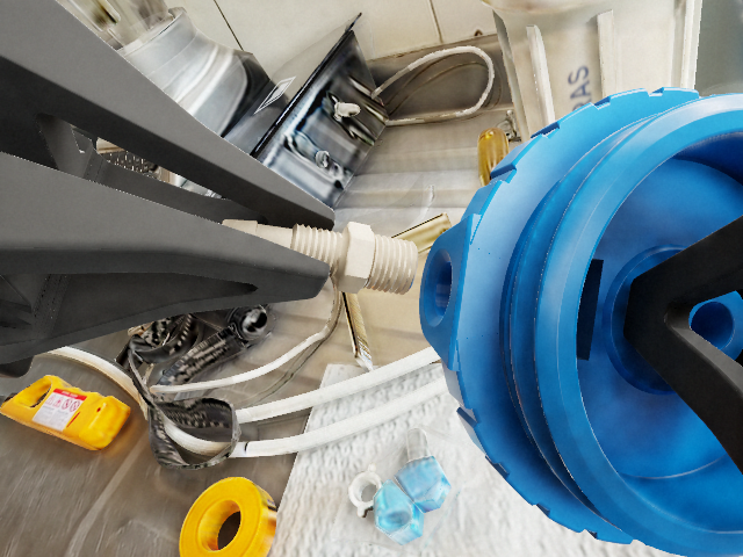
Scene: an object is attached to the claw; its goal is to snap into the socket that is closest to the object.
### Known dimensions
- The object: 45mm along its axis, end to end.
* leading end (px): (408, 268)
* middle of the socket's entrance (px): (436, 287)
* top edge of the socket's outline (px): (441, 252)
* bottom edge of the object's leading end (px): (403, 295)
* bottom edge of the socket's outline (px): (431, 322)
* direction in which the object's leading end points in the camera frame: [0.95, 0.17, 0.25]
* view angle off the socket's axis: 70.9°
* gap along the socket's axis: 7.2 mm
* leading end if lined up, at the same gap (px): (408, 283)
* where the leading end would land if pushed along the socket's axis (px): (436, 272)
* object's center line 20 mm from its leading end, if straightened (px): (327, 256)

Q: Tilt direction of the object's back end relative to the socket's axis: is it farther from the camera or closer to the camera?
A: closer

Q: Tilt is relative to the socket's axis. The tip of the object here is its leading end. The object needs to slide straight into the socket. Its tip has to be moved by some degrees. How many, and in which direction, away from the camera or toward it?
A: 3.2 degrees, toward the camera.

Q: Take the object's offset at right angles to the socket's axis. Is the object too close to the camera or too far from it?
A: Too far

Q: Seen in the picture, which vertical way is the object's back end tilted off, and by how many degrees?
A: Up, 2.4°

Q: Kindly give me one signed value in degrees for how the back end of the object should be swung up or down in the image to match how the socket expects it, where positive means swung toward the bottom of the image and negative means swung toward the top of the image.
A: +2.4°

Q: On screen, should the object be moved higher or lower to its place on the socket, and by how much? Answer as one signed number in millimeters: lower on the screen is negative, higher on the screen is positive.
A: -3.7 mm

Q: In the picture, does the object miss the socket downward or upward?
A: It misses upward in the picture.
